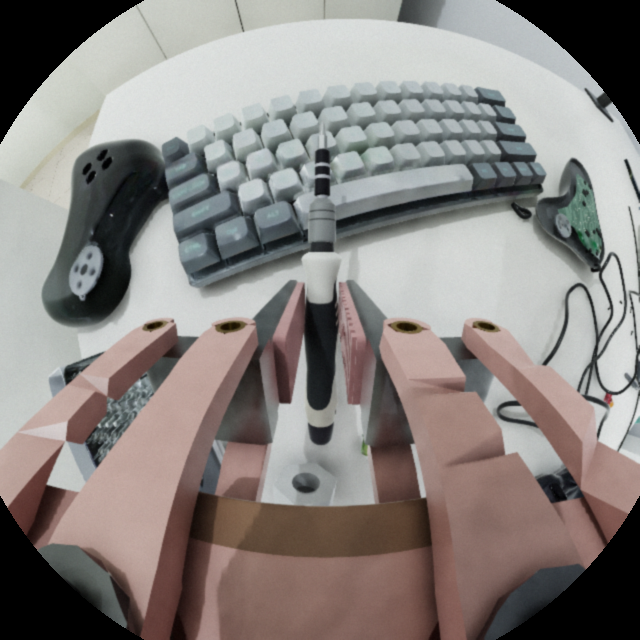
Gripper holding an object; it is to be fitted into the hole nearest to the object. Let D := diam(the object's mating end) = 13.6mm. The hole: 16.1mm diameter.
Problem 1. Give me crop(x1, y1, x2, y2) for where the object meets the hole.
crop(220, 350, 410, 540)
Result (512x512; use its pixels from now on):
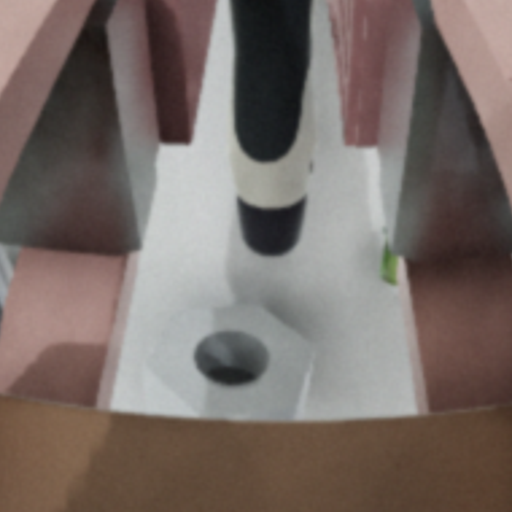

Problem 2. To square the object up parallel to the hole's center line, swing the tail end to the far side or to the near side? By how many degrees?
1° to the far side

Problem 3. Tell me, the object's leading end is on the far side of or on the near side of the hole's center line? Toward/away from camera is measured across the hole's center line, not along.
far side

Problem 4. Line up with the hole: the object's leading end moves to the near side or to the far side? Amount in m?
0.0082 m to the near side

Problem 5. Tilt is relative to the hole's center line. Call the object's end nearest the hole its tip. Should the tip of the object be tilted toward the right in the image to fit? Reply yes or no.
no

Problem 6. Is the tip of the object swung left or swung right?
It's swung right.

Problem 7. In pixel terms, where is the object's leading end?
(271, 245)

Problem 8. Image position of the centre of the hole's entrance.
(231, 356)

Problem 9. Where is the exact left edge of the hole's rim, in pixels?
(193, 352)

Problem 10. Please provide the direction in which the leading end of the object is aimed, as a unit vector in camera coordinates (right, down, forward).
[-0.01, 0.97, 0.23]

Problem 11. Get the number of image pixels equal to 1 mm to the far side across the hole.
3.4

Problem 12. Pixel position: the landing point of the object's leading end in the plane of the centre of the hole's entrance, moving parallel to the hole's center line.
(261, 332)
